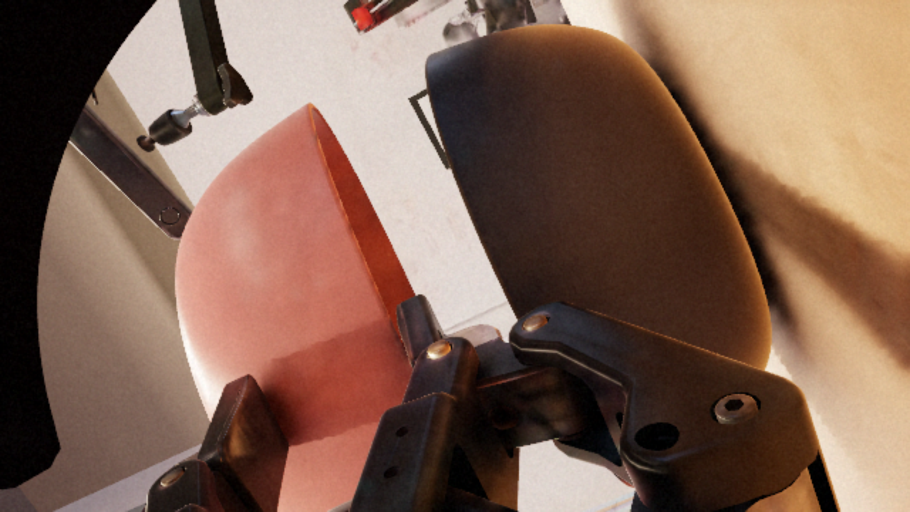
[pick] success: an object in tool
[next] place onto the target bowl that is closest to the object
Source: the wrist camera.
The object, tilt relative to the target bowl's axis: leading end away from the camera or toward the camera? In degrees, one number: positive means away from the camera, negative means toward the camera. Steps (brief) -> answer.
Leading end at (416, 320)
50 mm back along its center line: (290, 378)
If it were straight, that would be at (303, 373)
The difference has a component of 18.8 px toward the camera
At about 1.38 px/mm, that's 18.8 / 1.38 = 13.6 mm
Its tail end leans asin(13.6 / 50) = 16° that way, so its leading end points away from the camera
=> 16
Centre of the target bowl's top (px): (540, 262)
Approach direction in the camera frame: [0.87, -0.42, -0.24]
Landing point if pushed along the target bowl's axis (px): (532, 266)
